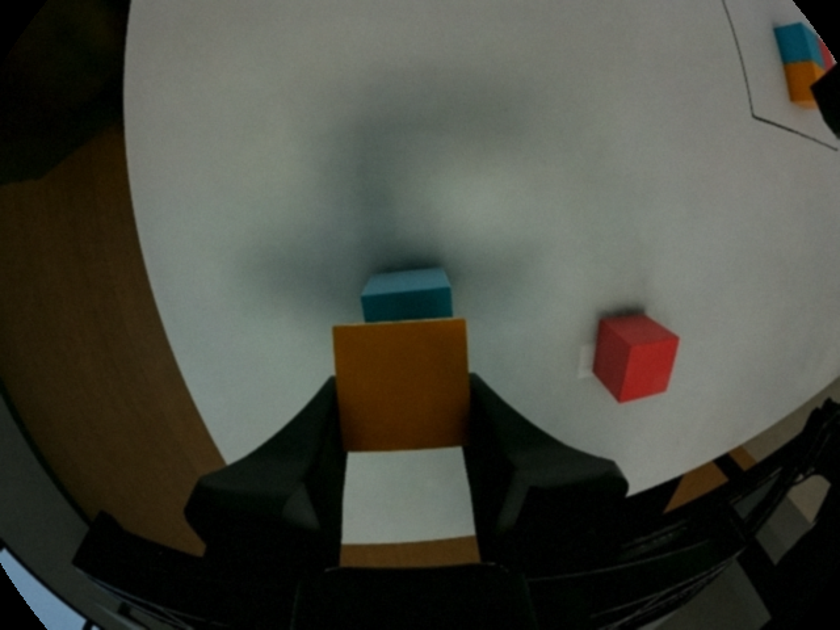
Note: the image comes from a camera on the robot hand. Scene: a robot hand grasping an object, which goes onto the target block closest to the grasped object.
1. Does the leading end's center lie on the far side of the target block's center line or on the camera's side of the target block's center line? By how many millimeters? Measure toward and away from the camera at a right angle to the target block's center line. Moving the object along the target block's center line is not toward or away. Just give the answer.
7 mm to the far side
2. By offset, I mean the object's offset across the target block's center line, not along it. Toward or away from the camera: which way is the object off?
Away from the camera
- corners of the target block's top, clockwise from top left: [359, 296], [451, 286], [456, 366], [373, 375]
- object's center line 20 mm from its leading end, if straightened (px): [404, 396]
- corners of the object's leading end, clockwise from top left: [353, 323], [450, 317], [454, 412], [360, 417]
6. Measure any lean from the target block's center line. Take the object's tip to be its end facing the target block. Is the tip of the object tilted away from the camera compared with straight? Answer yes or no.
yes
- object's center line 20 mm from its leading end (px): [403, 377]
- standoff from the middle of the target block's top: 20 mm
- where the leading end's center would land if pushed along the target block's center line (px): [405, 347]
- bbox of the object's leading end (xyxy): [353, 317, 454, 417]
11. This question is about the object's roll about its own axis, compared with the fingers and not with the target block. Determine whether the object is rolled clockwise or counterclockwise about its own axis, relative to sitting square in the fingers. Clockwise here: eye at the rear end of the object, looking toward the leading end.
counterclockwise
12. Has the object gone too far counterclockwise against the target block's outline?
No
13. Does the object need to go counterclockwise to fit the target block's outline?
Yes
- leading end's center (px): [404, 368]
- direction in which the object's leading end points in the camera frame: [-0.03, 0.01, 1.00]
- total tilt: 21 deg
